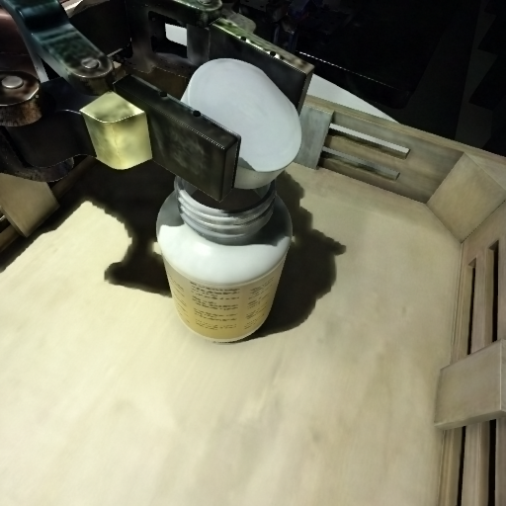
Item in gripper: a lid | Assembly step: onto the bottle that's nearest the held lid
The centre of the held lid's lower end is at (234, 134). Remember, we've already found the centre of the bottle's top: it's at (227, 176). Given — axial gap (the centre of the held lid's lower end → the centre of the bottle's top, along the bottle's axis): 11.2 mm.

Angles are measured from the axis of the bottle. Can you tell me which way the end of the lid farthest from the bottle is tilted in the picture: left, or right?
Right
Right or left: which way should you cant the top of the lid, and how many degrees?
Left, 23 degrees
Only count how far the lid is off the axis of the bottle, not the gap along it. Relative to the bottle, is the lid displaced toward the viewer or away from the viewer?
Away from the viewer
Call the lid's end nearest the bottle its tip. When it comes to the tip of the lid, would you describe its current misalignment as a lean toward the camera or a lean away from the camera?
Away
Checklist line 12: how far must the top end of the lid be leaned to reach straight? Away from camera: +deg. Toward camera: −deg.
16°
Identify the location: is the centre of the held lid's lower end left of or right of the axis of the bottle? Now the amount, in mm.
Right, 2 mm
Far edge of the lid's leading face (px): (241, 89)
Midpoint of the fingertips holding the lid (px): (273, 134)
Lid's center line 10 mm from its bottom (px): (247, 116)
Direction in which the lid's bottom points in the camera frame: [-0.46, 0.26, 0.85]
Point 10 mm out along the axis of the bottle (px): (228, 153)
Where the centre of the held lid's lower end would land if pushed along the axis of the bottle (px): (233, 160)
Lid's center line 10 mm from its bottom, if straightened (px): (235, 107)
